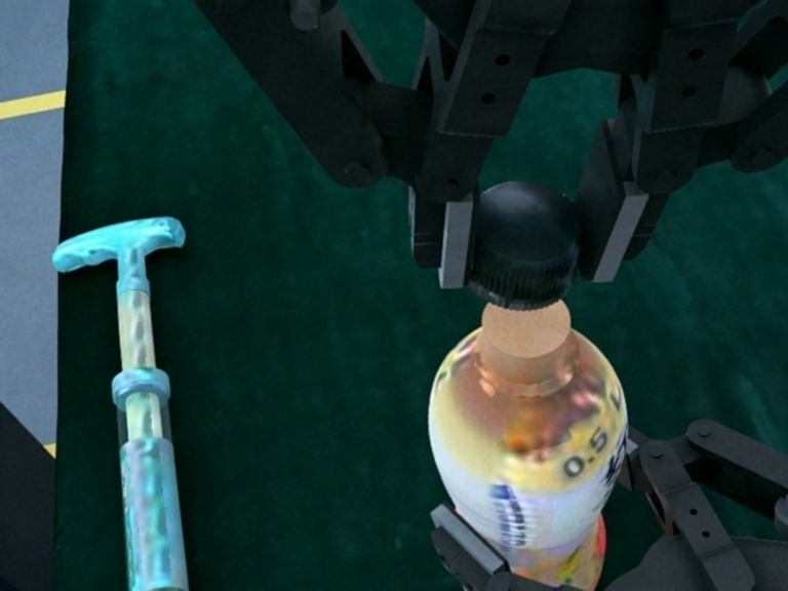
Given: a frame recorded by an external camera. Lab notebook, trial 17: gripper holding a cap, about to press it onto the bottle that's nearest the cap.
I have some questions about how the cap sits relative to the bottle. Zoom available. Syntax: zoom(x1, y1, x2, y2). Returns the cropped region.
zoom(370, 180, 620, 430)
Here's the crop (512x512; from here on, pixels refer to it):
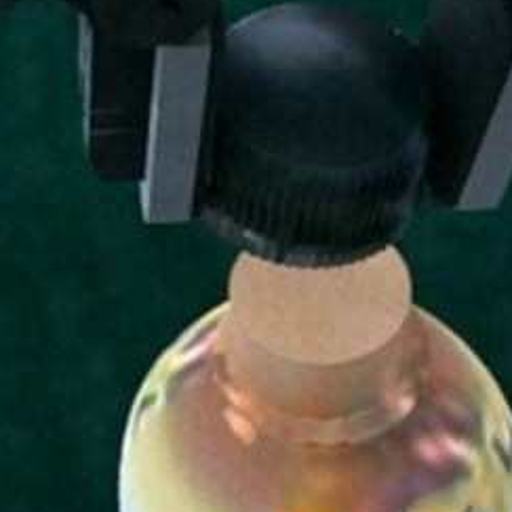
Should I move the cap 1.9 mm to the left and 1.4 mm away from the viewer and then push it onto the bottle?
Not yet. That move goes the wrong way. Swing the cap's top 7° to the left and 2° toward the viewer, pivoting on its bottom. Shift the cap 1.9 mm to the right and 1.4 mm away from the viewer. Then push it straight on.
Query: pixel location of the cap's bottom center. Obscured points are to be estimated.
[303, 174]
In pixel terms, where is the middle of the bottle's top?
[319, 288]
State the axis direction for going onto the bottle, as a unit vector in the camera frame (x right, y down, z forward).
[0.12, 0.58, 0.80]
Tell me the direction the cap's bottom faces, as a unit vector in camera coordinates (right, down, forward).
[-0.01, 0.61, 0.79]
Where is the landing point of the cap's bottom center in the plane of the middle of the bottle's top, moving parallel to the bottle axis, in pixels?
[305, 296]
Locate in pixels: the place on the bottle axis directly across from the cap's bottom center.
[318, 165]
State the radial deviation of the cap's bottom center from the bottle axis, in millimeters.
2.3 mm
